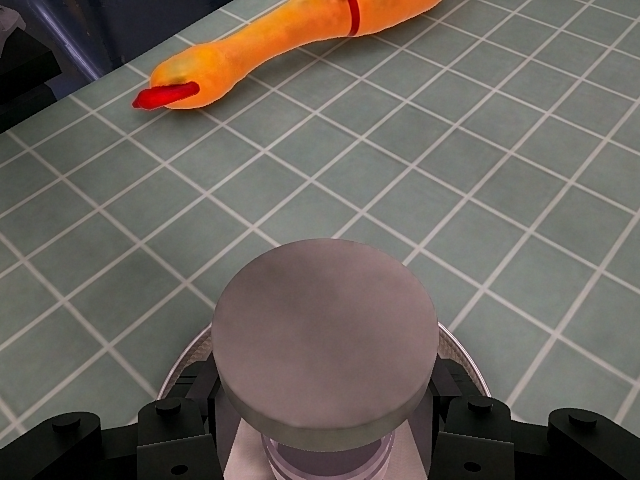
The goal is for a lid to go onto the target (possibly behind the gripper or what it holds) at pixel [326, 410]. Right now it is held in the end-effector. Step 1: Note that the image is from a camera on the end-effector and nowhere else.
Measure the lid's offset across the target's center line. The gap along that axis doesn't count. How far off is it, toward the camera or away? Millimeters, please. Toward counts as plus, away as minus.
+4.4 mm
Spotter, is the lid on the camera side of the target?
Yes
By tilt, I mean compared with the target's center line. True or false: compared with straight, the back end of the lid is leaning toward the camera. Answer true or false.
false
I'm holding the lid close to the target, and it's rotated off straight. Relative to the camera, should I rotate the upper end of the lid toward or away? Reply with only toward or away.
toward
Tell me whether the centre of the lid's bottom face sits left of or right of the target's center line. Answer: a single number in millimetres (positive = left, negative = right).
-0.2
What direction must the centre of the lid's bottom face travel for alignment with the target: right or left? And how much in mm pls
Left, 0.2 mm
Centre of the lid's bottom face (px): (324,345)
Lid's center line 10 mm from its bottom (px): (324,322)
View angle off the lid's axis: 32.1°
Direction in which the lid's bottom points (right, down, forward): [0.01, 0.69, 0.73]
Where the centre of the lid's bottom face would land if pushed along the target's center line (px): (328,423)
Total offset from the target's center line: 4.4 mm
